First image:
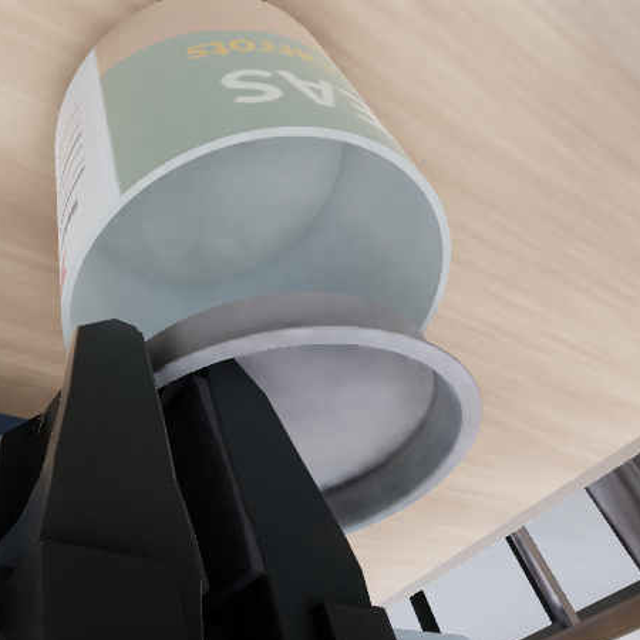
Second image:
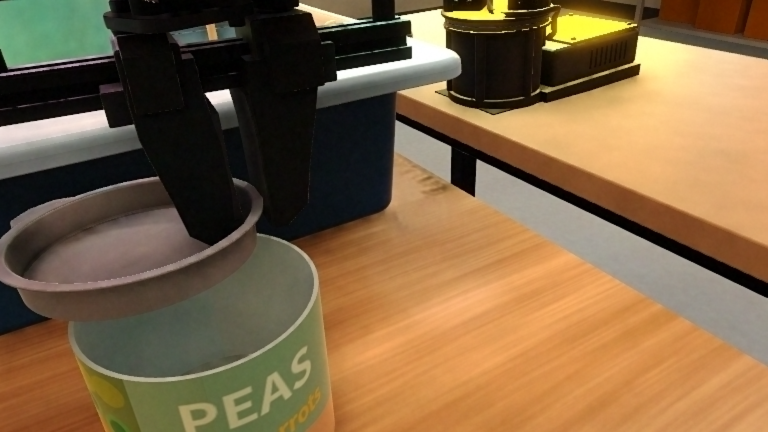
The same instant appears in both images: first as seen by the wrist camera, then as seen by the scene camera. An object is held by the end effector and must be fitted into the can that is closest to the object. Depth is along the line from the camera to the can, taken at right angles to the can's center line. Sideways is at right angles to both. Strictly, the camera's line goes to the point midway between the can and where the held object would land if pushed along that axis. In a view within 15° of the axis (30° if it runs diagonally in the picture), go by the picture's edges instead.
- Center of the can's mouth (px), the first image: [257, 318]
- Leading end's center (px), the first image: [263, 419]
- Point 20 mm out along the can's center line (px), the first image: [289, 410]
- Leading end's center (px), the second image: [145, 255]
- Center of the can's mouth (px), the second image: [198, 293]
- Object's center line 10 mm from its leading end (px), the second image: [136, 222]
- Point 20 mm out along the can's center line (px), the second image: [183, 228]
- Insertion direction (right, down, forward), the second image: [0.04, 0.87, 0.49]
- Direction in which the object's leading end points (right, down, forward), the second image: [0.08, 0.90, 0.43]
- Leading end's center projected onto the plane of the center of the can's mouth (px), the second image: [152, 278]
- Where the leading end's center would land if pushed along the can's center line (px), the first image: [253, 388]
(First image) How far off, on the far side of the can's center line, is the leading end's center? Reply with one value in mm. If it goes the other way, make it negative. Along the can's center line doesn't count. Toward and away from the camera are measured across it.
16
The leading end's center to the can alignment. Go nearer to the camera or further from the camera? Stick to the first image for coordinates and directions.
Nearer
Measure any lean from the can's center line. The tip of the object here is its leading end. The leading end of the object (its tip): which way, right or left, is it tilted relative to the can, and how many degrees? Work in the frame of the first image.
Right, 3°
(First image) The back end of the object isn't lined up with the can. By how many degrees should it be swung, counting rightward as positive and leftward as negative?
+3°
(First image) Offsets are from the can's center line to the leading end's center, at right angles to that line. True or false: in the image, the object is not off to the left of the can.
False
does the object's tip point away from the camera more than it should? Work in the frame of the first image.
no
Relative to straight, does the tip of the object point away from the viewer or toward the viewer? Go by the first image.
toward
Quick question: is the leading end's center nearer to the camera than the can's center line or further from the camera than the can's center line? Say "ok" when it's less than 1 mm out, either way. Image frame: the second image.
Further
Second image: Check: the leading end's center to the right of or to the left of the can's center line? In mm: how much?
Left, 10 mm
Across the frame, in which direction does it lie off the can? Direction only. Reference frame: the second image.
left
